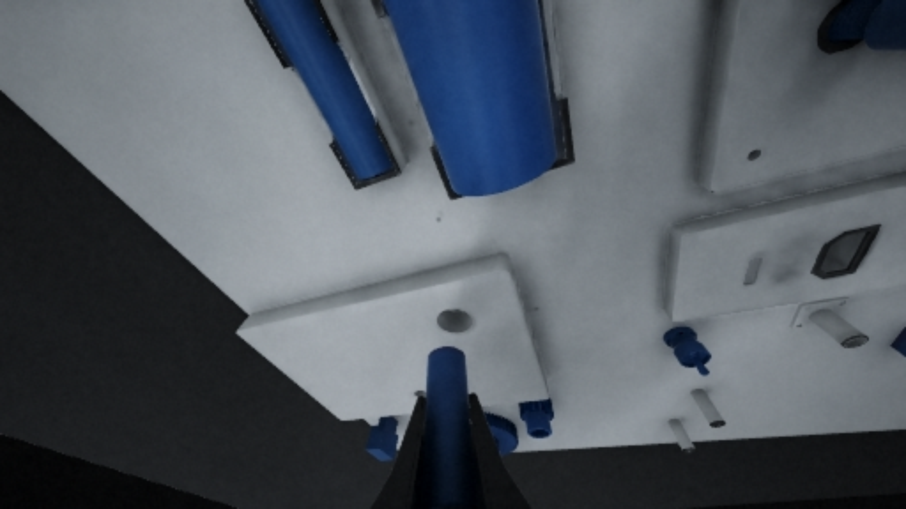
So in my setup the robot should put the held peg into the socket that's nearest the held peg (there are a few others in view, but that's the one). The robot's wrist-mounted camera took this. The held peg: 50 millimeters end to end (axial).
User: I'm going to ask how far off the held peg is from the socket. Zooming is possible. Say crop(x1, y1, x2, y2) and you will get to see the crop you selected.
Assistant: crop(220, 189, 540, 509)
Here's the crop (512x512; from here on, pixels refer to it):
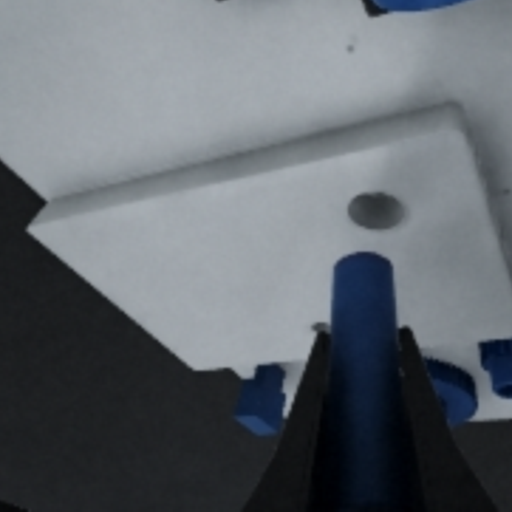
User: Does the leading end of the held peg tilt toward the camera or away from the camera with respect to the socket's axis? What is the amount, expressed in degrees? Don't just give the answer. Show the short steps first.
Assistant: Leading end at x=363, y=269
30 mm back along its center line: x=366, y=394
If it were straight, that would be at x=350, y=395
The difference has a component of 1.6 px toward the camera
At about 2.03 px/mm, that's 1.6 / 2.03 = 0.8 mm
Its rear end leans asin(0.8 / 30) = 2° that way, so its leading end points away from the camera
=> 2 deg away
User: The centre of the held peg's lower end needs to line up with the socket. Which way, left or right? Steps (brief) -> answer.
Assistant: Leading end at x=363, y=269, socket at x=375, y=212
Gap along the axis ≈ 19.7 mm
Pushed straight in, it lands at x=368, y=211
Its miss has a component of 6.8 px left
Scale that way ≈ 3.34 px/mm
Offset = 6.8 / 3.34 = 2.0 mm
=> right
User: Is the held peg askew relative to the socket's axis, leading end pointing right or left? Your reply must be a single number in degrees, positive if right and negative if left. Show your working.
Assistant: Leading end at x=363, y=269
30 mm back along its center line: x=366, y=394
If it were straight, that would be at x=350, y=395
The difference has a component of 16.3 px right
At about 4.77 px/mm, that's 16.3 / 4.77 = 3.4 mm
Its rear end leans asin(3.4 / 30) = 7° that way, so its leading end points left
=> -7
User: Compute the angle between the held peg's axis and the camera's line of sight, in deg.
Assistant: 55
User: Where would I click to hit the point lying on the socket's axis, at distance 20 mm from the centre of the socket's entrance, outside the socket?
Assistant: x=370, y=271
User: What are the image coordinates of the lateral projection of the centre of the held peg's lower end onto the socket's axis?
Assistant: x=370, y=270
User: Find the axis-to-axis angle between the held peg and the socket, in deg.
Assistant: 7
